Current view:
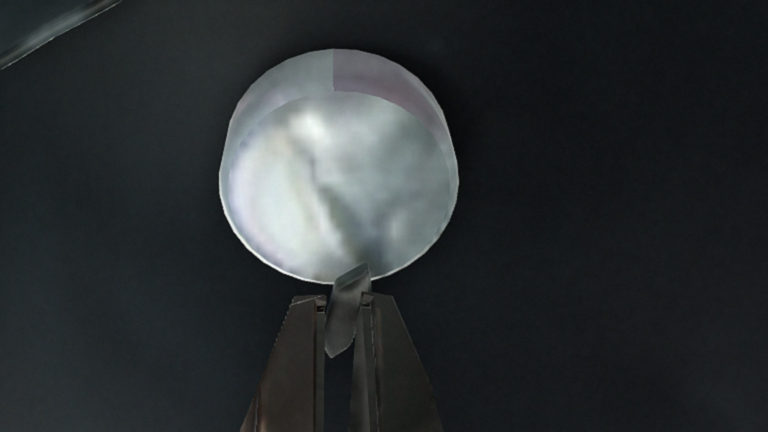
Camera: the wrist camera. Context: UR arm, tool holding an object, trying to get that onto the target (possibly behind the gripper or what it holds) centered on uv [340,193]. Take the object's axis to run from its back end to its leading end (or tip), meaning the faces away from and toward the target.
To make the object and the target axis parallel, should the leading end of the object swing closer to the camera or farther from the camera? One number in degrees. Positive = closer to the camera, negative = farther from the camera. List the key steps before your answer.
If it were straight, the object would be seen about 38° from end-on
It's seen about 42° from end-on
Its back end leans 42 - 38 = 4° farther from the camera, so its leading end points closer to the camera
=> -4
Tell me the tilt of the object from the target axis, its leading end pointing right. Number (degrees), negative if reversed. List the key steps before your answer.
Leading end at (345, 307)
10 mm back along its center line: (347, 352)
If it were straight, that would be at (346, 349)
The difference has a component of 0.2 px right
At about 6.81 px/mm, that's 0.2 / 6.81 = 0.0 mm
Its back end leans asin(0.0 / 10) = 0° that way
=> 0
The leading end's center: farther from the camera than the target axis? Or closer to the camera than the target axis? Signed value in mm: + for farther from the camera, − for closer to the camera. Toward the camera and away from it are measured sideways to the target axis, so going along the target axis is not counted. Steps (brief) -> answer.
Leading end at (345, 307), target at (340, 193)
Gap along the axis ≈ 6.0 mm
Pushed straight on, it lands at (345, 284)
Its miss has a component of 90.8 px farther from the camera
Scale that way ≈ 5.3 px/mm
Offset = 90.8 / 5.3 = 17.1 mm
=> 17.1
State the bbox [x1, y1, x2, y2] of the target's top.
[221, 84, 456, 287]
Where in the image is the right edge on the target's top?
(457, 190)
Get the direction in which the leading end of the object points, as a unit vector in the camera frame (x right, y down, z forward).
[-0.06, -0.59, 0.81]
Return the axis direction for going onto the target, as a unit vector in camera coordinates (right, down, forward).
[-0.06, -0.53, 0.85]
